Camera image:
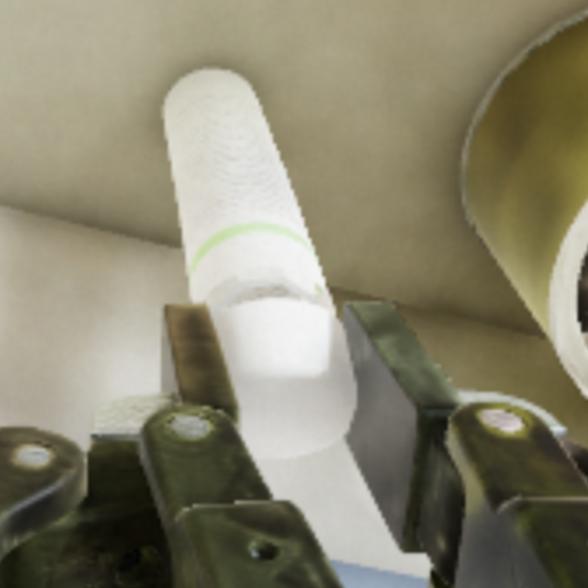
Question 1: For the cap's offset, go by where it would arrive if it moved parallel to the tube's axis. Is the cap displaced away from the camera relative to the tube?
No
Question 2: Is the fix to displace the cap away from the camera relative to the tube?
Yes
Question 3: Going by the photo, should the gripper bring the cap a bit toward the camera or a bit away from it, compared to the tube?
A bit away from the camera, 3 mm.
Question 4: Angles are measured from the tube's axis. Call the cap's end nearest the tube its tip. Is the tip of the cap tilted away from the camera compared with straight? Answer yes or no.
no
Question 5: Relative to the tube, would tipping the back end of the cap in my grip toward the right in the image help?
Yes
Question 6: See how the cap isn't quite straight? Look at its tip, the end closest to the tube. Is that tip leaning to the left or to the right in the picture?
Right
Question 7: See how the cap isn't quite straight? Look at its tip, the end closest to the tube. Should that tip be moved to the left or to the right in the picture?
Left
